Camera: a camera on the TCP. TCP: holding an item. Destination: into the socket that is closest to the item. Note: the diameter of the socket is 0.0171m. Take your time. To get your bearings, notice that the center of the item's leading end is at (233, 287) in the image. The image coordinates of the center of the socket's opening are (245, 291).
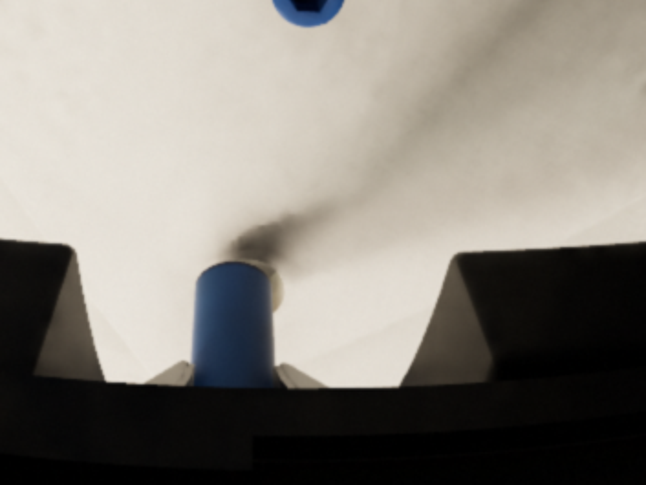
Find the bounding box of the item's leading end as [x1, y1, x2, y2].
[195, 259, 272, 314]
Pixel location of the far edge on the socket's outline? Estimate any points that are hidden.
(245, 322)
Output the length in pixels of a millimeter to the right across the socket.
4.6
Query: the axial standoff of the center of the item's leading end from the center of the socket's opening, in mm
7.2
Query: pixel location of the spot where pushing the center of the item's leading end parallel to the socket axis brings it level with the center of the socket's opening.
(233, 268)
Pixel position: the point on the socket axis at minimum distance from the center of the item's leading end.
(245, 311)
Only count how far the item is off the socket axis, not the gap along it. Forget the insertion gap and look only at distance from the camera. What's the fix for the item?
Move it away from the camera.
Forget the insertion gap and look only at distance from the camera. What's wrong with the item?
Too close to the camera.
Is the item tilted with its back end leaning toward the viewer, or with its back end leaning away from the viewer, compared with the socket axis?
Away
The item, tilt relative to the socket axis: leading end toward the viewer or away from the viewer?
Toward
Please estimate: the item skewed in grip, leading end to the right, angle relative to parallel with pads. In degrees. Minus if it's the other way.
0
